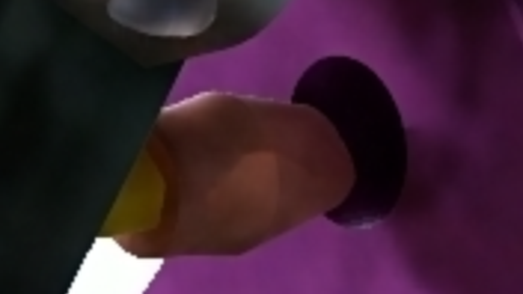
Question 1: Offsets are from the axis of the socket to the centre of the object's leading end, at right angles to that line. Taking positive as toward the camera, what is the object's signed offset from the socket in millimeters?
+1.4 mm

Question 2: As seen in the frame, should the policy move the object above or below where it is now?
Above

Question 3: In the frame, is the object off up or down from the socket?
down
